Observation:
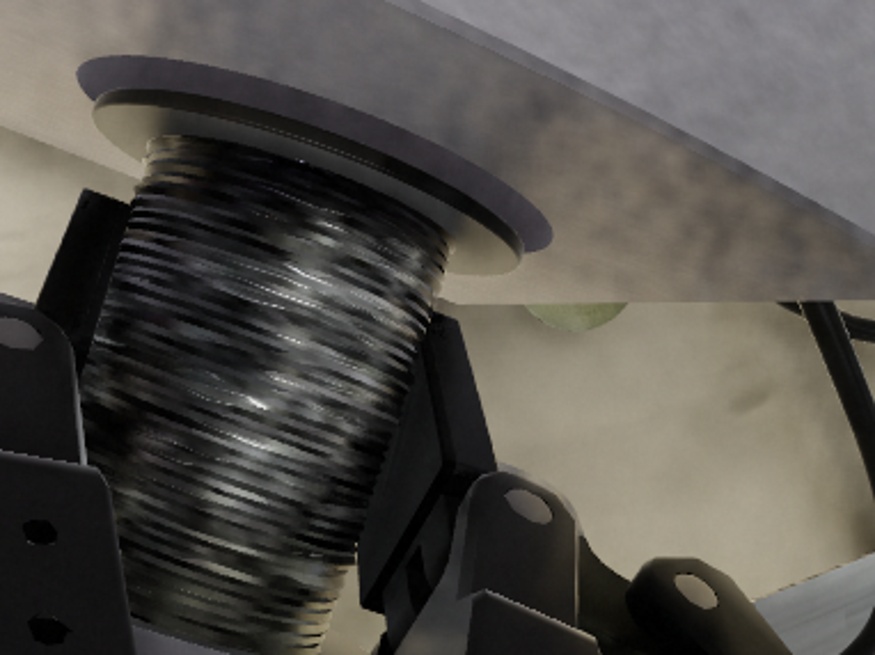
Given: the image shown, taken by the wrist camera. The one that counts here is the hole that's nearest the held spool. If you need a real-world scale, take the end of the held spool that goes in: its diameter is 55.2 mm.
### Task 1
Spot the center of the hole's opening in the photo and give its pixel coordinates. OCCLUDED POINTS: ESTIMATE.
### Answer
(311, 164)
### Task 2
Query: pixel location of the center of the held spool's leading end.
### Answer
(308, 182)
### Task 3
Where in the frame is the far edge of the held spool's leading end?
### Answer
(295, 218)
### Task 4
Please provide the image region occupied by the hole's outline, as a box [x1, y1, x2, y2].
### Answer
[78, 55, 553, 253]
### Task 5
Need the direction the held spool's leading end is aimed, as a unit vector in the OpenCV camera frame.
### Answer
[0.33, -0.94, 0.11]
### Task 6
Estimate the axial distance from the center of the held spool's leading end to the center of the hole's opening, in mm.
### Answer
1 mm
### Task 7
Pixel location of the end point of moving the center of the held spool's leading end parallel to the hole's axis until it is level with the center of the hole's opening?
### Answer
(310, 175)
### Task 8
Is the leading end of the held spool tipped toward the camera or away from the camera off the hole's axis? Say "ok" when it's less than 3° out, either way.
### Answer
ok
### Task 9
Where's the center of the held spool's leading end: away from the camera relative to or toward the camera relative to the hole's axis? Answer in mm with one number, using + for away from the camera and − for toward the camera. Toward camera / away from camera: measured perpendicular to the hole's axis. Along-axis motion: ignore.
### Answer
6
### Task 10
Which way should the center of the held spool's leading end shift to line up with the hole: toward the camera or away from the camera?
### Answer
toward
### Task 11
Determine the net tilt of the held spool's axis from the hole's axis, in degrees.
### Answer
0°
